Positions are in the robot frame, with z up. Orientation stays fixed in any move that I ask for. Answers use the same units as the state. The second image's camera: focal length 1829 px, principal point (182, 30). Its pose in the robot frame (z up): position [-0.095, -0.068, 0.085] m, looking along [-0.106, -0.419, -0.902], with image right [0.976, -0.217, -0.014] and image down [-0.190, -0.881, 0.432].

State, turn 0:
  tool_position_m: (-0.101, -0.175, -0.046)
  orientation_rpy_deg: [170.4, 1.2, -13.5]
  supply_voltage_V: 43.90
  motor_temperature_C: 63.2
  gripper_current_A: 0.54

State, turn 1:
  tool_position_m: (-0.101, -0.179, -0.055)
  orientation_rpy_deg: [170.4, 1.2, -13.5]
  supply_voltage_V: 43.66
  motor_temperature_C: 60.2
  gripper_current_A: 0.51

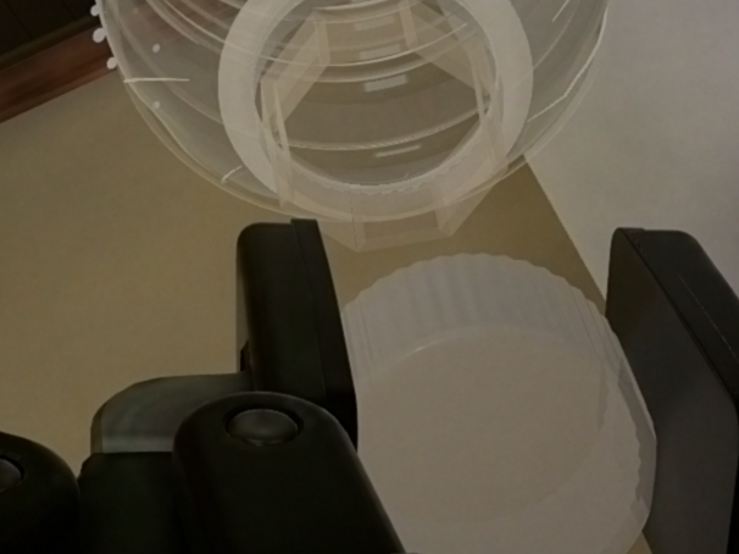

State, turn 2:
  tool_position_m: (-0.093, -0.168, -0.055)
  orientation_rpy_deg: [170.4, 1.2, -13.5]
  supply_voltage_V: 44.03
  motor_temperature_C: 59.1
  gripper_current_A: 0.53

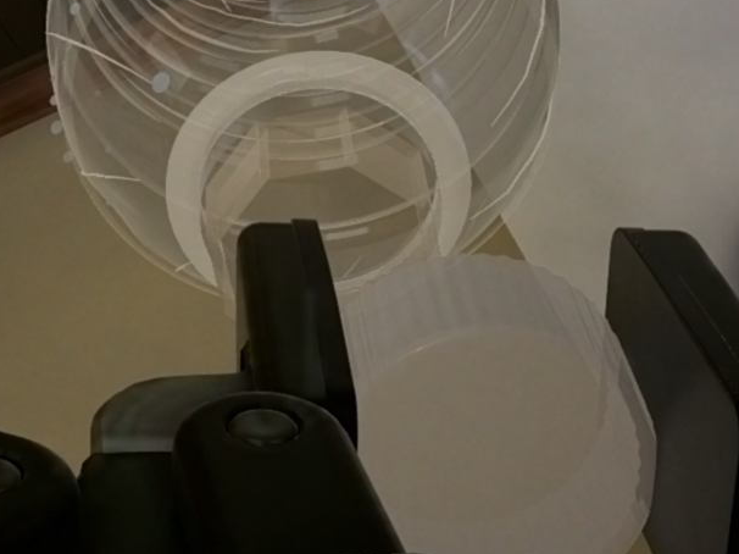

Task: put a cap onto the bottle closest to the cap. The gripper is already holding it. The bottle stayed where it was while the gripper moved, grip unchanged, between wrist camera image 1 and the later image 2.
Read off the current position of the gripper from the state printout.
(-0.093, -0.168, -0.055)
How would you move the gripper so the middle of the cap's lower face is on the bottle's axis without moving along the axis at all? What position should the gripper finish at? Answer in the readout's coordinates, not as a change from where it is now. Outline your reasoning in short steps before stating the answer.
Now at (-0.093, -0.168, -0.055)
Move by (-0.011, 0.005, 0.000)
x: -0.093 - 0.011 = -0.104
y: -0.168 + 0.005 = -0.163
z: -0.055 + 0.000 = -0.055
=> (-0.104, -0.163, -0.055)
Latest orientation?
[170.4, 1.2, -13.5]
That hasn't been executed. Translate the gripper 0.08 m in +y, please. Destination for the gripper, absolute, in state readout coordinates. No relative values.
(-0.093, -0.088, -0.055)
